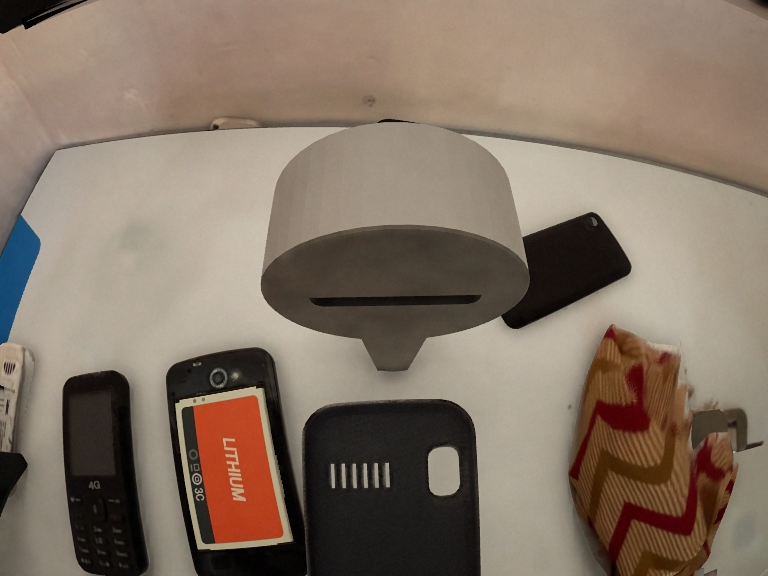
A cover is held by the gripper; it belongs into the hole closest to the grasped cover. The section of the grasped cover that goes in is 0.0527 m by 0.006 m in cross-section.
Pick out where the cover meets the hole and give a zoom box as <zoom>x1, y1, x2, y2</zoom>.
<zoom>220, 116, 680, 576</zoom>
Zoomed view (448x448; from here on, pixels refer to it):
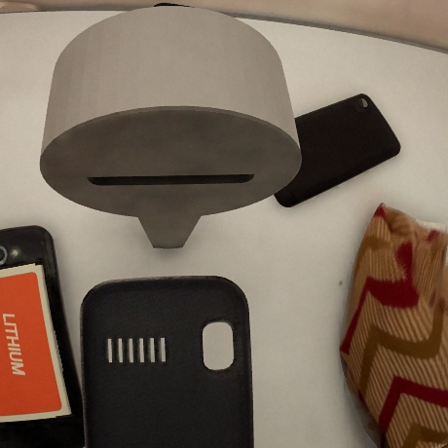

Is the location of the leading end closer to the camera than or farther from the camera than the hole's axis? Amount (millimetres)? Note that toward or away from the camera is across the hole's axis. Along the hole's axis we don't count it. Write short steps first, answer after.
Leading end at (162, 276), hole at (171, 180)
Gap along the axis ≈ 30.4 mm
Pushed straight in, it lands at (161, 188)
Its miss has a component of 7.6 px farther from the camera
Scale that way ≈ 1.14 px/mm
Offset = 7.6 / 1.14 = 6.7 mm
Answer: farther, 6.7 mm

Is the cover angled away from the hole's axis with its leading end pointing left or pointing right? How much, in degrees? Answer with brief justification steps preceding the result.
Leading end at (162, 276)
50 mm back along its center line: (168, 428)
If it were straight, that would be at (165, 432)
The difference has a component of 3.3 px right
At about 3.26 px/mm, that's 3.3 / 3.26 = 1.0 mm
Its back end leans asin(1.0 / 50) = 1° that way, so its leading end points left
Answer: left, 1°

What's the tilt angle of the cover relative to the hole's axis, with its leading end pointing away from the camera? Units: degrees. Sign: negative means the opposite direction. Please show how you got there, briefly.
Leading end at (162, 276)
50 mm back along its center line: (168, 428)
If it were straight, that would be at (165, 432)
The difference has a component of 3.0 px farther from the camera
At about 0.73 px/mm, that's 3.0 / 0.73 = 4.1 mm
Its back end leans asin(4.1 / 50) = 5° that way, so its leading end points closer to the camera
Answer: -5

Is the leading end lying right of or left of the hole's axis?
left

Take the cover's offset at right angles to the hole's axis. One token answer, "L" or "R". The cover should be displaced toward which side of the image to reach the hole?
R

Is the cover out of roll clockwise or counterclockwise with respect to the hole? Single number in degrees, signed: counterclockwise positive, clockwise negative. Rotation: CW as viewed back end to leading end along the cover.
1
